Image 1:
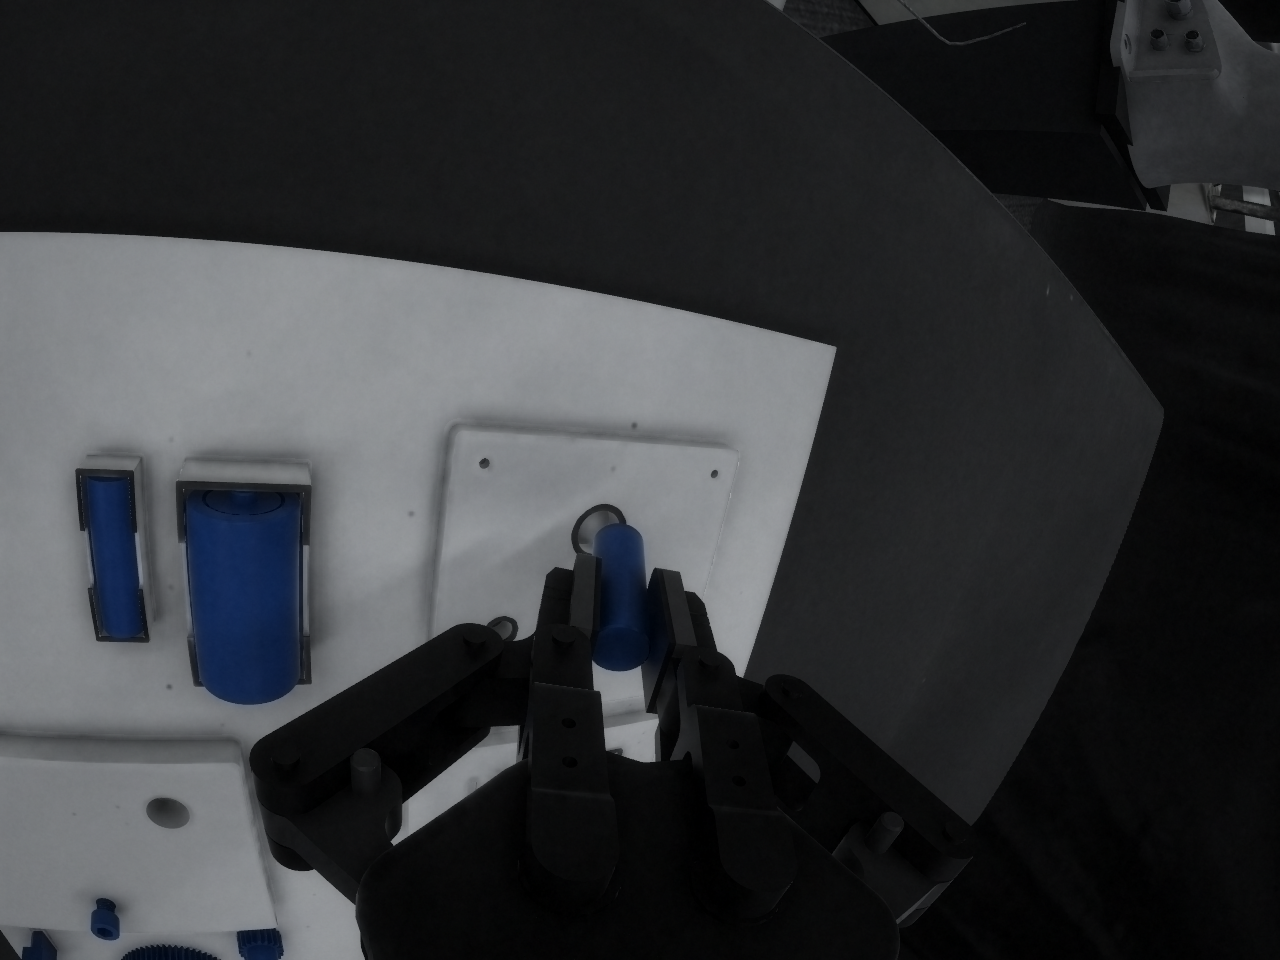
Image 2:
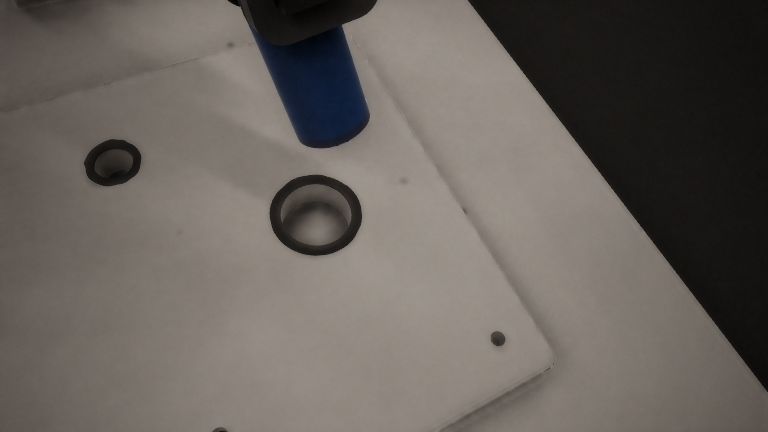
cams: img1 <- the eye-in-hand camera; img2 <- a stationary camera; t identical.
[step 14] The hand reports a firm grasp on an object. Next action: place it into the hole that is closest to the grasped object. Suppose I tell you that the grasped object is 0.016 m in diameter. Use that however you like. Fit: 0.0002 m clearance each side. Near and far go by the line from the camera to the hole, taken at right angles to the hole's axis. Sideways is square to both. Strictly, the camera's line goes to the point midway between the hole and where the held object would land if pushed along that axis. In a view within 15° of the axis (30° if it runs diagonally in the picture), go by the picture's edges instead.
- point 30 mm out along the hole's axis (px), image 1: (641, 570)

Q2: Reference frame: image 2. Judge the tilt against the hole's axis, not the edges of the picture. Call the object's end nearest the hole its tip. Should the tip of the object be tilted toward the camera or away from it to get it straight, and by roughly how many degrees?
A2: Away from the camera, 19°
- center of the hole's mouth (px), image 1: (599, 532)
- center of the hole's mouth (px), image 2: (316, 213)
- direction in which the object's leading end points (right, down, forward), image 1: [-0.03, -0.45, 0.89]

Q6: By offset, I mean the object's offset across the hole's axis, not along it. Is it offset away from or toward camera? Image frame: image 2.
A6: Away
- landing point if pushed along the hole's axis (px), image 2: (328, 183)

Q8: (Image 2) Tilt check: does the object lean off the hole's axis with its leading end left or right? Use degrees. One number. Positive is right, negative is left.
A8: +22

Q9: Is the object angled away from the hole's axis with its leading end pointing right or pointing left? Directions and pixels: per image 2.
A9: right
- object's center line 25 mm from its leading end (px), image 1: (618, 591)
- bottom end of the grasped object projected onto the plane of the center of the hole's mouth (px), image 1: (586, 516)
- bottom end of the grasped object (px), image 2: (333, 125)
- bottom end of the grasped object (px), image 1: (618, 544)
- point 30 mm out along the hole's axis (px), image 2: (320, 139)
